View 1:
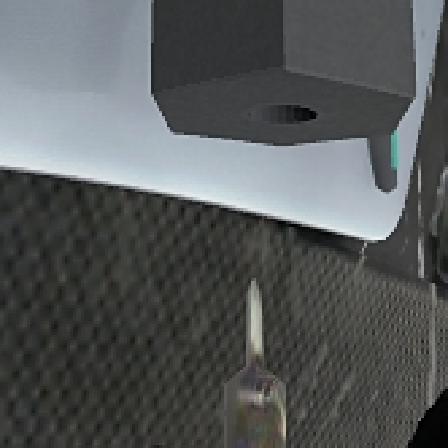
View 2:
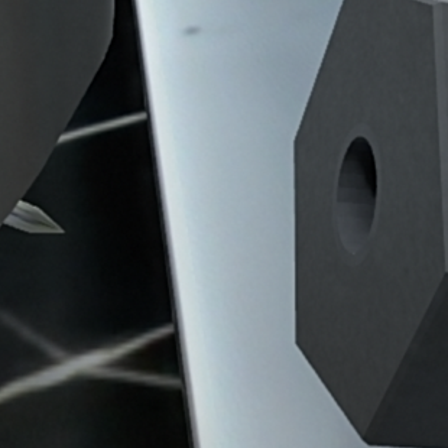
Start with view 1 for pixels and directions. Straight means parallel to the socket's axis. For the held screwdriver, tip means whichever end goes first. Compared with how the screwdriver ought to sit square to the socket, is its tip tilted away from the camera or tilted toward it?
Away from the camera
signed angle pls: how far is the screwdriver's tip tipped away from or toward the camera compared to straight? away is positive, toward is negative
+17°
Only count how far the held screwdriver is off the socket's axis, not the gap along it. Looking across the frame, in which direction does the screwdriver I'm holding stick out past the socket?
To the left.
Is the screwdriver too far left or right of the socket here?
left
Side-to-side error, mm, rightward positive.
-4.9 mm
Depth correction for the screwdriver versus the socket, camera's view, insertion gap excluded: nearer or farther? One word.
nearer
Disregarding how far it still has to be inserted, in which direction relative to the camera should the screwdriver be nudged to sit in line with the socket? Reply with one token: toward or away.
toward
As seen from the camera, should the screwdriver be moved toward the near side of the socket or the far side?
near
